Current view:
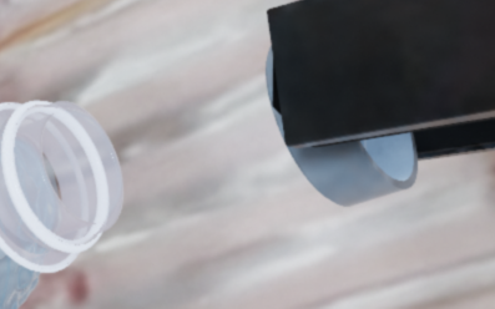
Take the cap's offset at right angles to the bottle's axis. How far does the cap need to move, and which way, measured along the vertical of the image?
8.1 mm toward the top
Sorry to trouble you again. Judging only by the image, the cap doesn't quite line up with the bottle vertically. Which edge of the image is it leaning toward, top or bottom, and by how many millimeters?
Bottom, 8.1 mm
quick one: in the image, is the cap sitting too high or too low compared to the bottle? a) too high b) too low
b
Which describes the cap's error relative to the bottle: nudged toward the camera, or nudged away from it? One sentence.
It's nudged away from the camera.
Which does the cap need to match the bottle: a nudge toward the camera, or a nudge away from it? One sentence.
It needs a nudge toward the camera.
